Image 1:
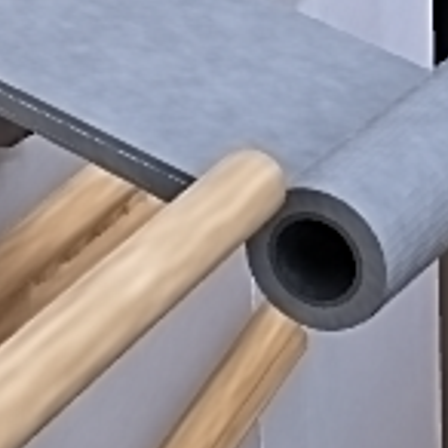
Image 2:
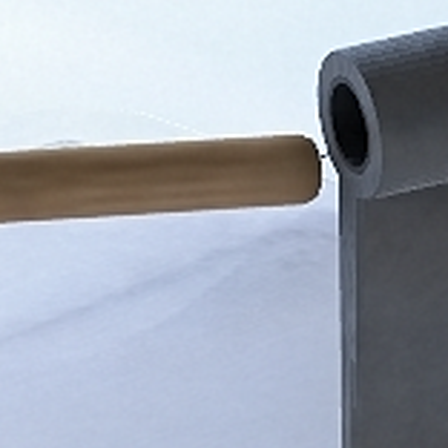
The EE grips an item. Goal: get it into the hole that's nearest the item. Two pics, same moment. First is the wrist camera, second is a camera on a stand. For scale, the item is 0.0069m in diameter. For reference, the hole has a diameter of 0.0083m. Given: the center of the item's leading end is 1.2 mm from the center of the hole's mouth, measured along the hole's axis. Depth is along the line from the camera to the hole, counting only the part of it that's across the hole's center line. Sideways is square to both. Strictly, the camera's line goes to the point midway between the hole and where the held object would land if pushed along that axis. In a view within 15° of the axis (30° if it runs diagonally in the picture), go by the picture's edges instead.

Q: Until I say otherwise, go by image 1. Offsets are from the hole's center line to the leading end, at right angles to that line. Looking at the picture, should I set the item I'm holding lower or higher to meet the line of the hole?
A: lower
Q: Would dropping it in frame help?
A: Yes
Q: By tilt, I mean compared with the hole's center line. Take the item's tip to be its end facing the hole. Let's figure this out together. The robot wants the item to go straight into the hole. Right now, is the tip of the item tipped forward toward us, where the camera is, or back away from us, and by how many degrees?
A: Back away from us, 8.7 degrees.
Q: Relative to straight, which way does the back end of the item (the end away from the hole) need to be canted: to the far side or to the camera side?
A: Far side
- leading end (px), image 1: (255, 180)
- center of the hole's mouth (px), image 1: (314, 260)
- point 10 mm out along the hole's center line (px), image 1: (264, 301)
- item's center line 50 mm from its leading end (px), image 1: (33, 376)
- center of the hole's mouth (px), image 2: (349, 125)
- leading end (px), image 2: (313, 168)
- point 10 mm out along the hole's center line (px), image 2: (254, 146)
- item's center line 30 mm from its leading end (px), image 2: (19, 186)
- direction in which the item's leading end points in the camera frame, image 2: [0.96, -0.05, 0.28]
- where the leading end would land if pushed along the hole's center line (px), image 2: (324, 166)
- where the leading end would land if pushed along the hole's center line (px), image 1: (261, 176)
